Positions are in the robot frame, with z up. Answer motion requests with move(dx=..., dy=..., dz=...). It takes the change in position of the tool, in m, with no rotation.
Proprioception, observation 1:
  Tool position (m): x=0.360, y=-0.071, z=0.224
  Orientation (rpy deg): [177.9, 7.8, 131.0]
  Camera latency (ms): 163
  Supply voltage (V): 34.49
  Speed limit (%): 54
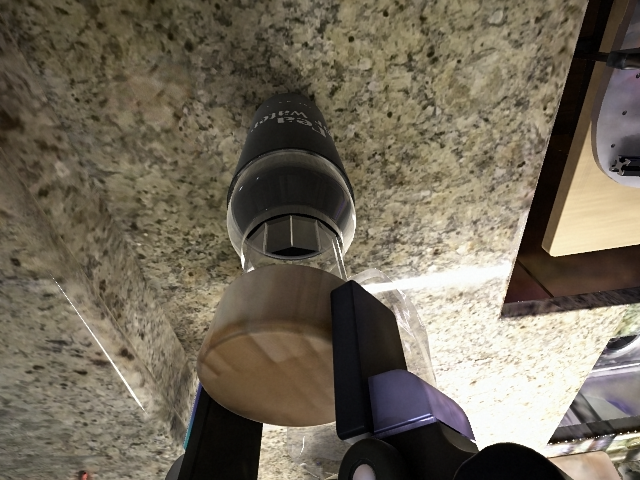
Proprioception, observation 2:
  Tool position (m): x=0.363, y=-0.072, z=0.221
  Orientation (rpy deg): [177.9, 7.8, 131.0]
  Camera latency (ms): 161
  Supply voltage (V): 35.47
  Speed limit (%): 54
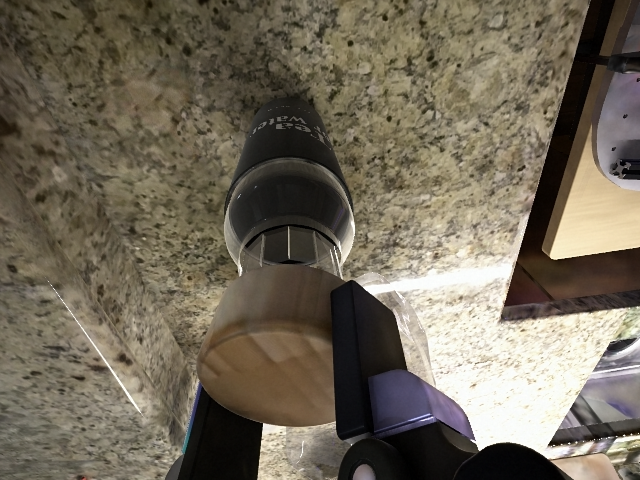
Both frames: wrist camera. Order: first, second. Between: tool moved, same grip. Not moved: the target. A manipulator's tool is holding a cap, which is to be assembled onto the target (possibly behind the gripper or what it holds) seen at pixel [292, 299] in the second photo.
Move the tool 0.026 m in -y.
move(dx=0.000, dy=-0.026, dz=0.000)
